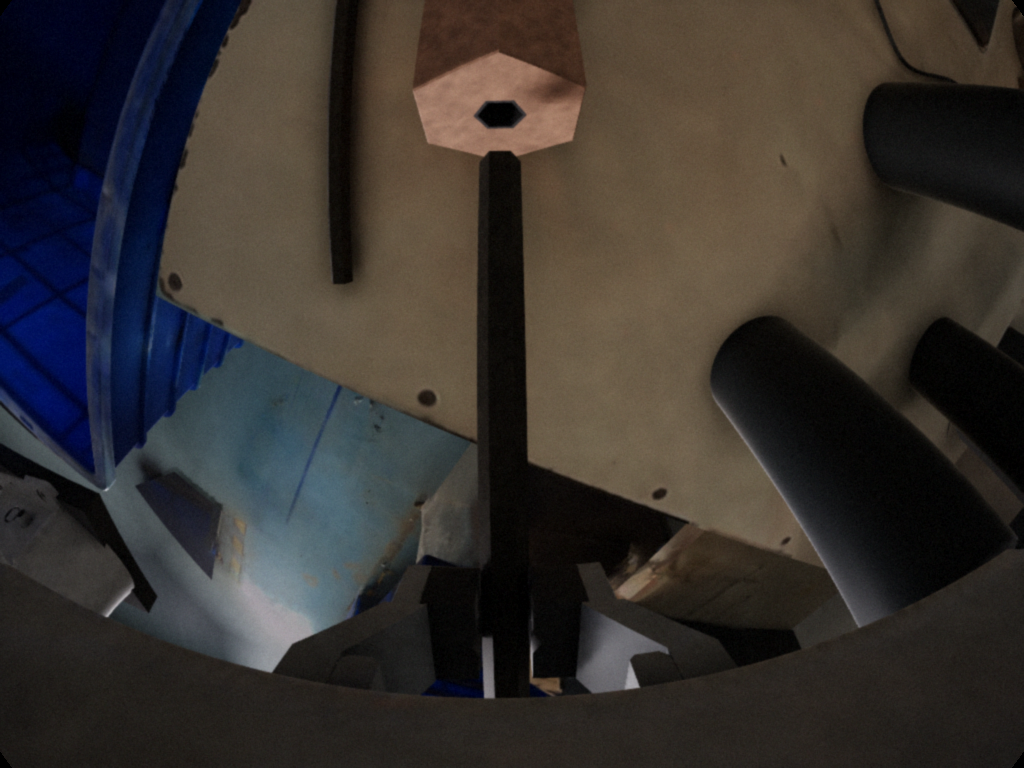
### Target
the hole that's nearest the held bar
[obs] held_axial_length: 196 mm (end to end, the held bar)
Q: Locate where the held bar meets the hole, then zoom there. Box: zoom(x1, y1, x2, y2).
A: zoom(390, 40, 600, 250)
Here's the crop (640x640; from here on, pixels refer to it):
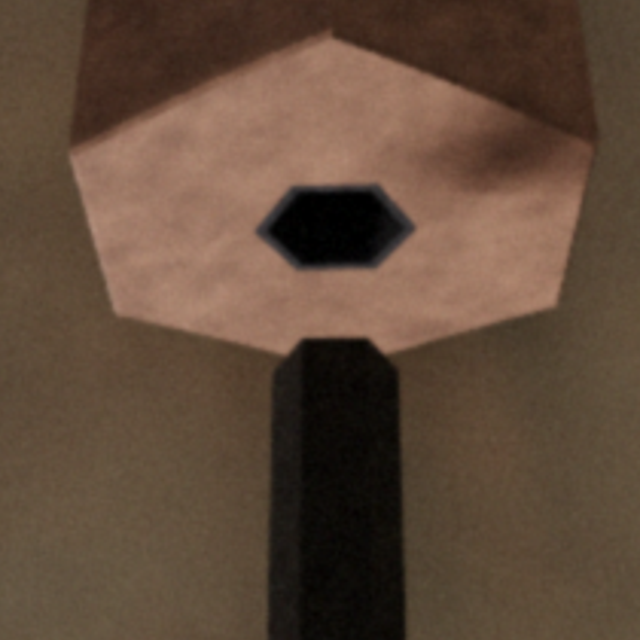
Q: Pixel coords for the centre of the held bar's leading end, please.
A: (335, 370)
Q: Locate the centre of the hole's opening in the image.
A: (335, 228)
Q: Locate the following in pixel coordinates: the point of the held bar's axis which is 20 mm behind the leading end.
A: (336, 578)
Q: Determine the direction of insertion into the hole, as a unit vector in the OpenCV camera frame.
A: [-0.02, -1.00, 0.06]
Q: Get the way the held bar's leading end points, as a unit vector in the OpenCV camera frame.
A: [-0.01, -0.99, 0.15]
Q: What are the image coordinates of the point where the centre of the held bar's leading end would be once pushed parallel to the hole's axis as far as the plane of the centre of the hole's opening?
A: (333, 229)
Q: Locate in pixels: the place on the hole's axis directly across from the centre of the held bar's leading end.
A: (338, 370)
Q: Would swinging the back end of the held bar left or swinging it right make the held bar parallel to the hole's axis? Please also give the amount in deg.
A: Right, 1 degree
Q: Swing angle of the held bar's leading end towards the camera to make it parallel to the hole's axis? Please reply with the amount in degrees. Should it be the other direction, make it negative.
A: 5
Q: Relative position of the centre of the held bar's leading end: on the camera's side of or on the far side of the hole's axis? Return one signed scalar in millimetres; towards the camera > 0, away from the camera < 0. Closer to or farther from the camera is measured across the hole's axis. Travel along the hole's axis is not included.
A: 0
